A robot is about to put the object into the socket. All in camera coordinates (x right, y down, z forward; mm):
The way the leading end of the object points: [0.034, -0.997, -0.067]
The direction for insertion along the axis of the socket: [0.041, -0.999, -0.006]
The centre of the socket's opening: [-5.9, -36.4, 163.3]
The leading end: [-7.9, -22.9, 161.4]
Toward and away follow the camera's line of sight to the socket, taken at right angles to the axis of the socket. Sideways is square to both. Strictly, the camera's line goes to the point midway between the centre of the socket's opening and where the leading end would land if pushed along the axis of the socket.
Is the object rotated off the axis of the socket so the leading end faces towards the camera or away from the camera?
Towards
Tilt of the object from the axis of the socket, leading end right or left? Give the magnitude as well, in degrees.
Left, 1°
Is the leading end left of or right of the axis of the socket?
Left
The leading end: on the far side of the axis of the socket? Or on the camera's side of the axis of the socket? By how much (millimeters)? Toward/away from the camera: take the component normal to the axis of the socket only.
Camera's side, 2 mm
